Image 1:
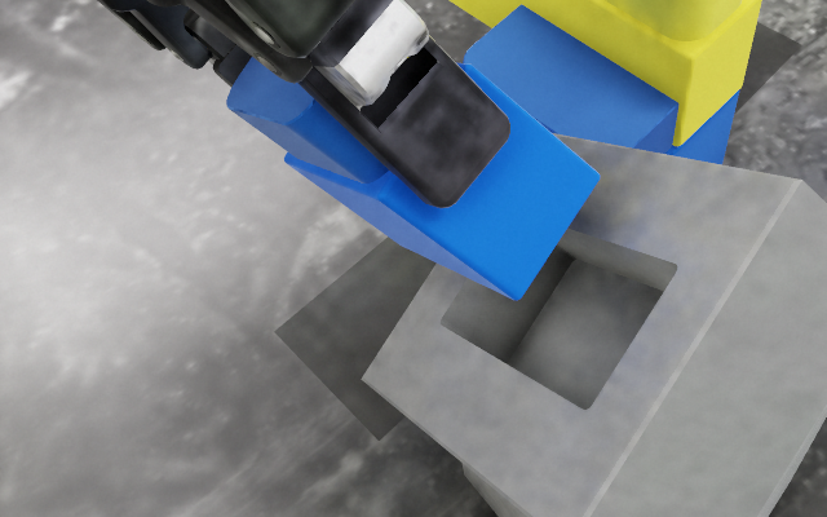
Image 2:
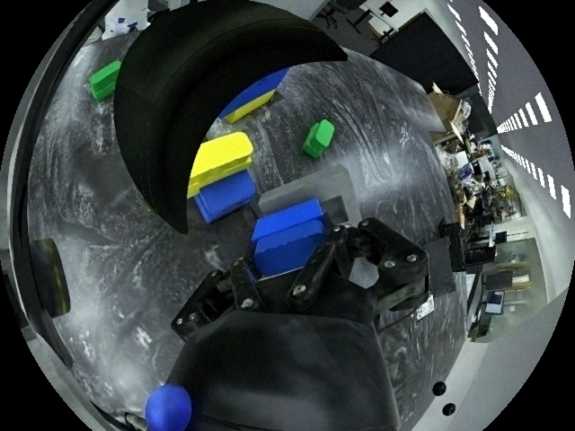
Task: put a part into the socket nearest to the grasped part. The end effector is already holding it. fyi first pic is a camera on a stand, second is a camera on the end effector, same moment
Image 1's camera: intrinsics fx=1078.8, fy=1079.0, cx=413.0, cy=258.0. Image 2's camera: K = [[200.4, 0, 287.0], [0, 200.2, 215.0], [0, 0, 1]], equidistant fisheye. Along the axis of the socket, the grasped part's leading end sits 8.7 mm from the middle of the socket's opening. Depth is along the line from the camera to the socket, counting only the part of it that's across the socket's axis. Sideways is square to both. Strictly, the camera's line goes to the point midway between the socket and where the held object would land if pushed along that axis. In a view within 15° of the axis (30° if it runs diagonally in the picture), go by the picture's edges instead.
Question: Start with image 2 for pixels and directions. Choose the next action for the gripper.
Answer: Shift the part 26.1 mm right and 6.7 mm away from the camera. Then slide it straight in.
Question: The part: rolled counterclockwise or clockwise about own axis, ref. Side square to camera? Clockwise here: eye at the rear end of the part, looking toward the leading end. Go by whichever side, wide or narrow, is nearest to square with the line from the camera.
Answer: counterclockwise
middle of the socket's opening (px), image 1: (544, 297)
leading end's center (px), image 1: (489, 213)
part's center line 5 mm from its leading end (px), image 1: (474, 201)
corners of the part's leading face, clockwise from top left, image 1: (466, 143), (603, 174), (518, 302), (398, 244)
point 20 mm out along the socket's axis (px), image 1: (478, 249)
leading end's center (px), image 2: (291, 222)
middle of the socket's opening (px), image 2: (317, 218)
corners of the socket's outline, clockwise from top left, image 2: (283, 216), (341, 194), (348, 220), (294, 240)
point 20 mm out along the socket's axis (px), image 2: (320, 228)
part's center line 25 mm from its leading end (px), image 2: (292, 234)
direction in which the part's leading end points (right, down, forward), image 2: [0.00, -0.43, 0.90]
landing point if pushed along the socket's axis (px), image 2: (291, 218)
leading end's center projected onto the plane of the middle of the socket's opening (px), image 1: (515, 233)
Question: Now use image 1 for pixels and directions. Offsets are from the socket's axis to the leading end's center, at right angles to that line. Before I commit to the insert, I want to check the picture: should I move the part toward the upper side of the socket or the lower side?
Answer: Move it toward the lower side in the picture.
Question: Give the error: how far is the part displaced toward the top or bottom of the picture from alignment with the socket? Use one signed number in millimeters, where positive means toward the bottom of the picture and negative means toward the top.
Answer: -7.6 mm
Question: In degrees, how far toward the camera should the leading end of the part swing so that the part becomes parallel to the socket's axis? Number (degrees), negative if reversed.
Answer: -1
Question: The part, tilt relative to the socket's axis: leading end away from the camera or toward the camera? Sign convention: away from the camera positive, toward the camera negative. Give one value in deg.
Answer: -1
